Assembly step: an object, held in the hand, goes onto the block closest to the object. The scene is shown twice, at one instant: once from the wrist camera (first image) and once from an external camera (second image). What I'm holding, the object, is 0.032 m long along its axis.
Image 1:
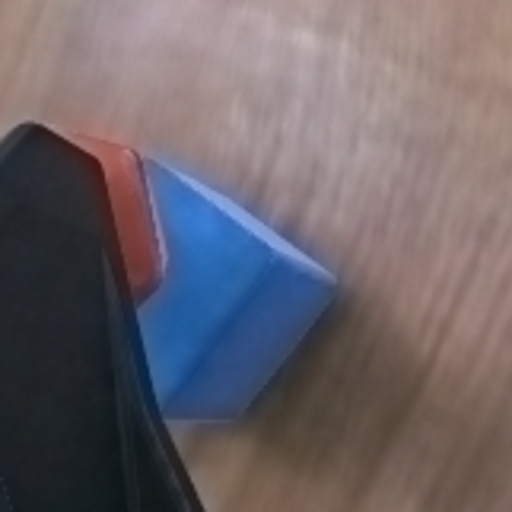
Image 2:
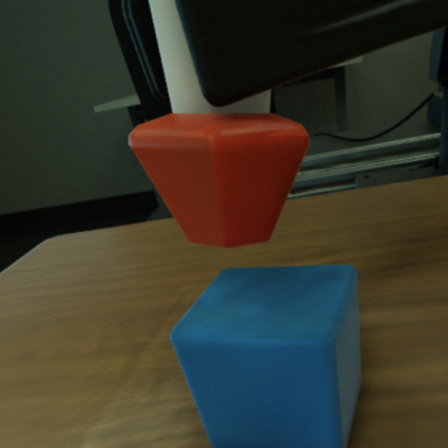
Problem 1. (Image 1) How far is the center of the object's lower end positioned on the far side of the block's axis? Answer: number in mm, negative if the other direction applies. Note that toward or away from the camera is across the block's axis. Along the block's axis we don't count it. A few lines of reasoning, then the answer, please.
Image 1: leading end at (118, 243), block at (141, 283)
Image 2: leading end at (230, 237), block at (266, 294)
Let g be the gap along the axis, d the offset away from image 1's camera, and s the offset downward in image 1
s ≈ -4.3 mm
In image 1 it looks 4.5 mm out along the axis: 0.52 g + 0.85 d + 0.03 s = 4.5
In image 2 it looks 10.7 mm out along the axis: 0.91 g - 0.42 d - 0.01 s = 10.7
Solving: g = 11.1 mm, d = -1.3 mm
So: -1.3
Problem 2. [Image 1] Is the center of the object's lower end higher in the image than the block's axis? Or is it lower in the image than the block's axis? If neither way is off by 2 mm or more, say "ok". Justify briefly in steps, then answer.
Leading end at (118, 243), block at (141, 283)
Gap along the axis ≈ 11.1 mm
Pushed straight on, it lands at (159, 257)
Its miss has a component of 29.9 px toward the top of the picture
Scale that way ≈ 7.01 px/mm
Offset = 29.9 / 7.01 = 4.3 mm
So: higher
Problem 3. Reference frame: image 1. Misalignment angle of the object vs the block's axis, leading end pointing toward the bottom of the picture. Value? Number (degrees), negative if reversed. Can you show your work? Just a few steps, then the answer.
Leading end at (118, 243)
10 mm back along its center line: (76, 241)
If it were straight, that would be at (74, 227)
The difference has a component of 12.9 px toward the bottom of the picture
At about 8.21 px/mm, that's 12.9 / 8.21 = 1.6 mm
Its rear end leans asin(1.6 / 10) = 9° that way, so its leading end points toward the top of the picture
So: -9
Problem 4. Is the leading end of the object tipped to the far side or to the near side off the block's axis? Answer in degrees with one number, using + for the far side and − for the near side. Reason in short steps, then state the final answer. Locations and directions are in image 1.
If it were straight, the object would be seen about 34° from end-on
It's seen about 30° from end-on
Its rear end leans 34 - 30 = 4° to the near side, so its leading end points to the far side
So: +4
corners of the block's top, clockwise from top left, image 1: (138, 145), (277, 253), (144, 429), (26, 306)
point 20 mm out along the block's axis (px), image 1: (60, 259)
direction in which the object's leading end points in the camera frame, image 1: [0.56, 0.10, 0.82]
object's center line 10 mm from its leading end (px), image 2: (226, 172)
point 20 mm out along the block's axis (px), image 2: (243, 178)
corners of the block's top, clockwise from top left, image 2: (221, 265), (358, 260), (331, 337), (161, 333)
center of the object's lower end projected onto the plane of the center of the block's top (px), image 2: (244, 295)
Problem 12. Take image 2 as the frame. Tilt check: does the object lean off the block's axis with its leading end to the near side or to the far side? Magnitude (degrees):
4° to the near side
